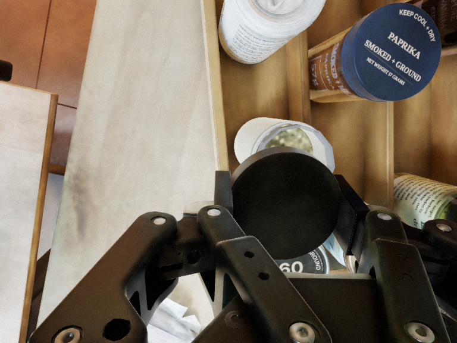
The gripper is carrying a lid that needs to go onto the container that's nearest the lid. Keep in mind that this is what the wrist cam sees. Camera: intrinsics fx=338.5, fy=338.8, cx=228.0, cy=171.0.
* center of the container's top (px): (296, 164)
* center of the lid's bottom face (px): (279, 198)
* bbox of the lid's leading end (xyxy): [225, 146, 332, 247]
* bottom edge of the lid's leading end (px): (276, 247)
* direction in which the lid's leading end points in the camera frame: [-0.05, -0.29, 0.96]
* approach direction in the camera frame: [-0.09, -0.18, 0.98]
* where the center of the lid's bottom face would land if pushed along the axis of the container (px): (266, 184)

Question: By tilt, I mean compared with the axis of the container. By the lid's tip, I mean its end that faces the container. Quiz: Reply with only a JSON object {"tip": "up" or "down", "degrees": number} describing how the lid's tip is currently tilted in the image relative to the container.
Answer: {"tip": "up", "degrees": 6}

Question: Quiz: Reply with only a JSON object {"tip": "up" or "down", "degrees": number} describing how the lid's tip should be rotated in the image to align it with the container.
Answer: {"tip": "down", "degrees": 6}

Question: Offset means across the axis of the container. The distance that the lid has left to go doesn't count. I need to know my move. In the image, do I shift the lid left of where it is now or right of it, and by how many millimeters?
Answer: Right of it, 16.7 mm

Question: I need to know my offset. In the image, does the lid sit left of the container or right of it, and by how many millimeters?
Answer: Left of it, 16.7 mm

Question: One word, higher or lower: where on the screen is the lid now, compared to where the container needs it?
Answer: lower

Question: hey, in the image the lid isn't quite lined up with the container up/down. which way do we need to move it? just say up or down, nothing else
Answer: up

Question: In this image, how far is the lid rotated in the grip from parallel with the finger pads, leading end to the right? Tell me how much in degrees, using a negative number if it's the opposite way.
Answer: -1
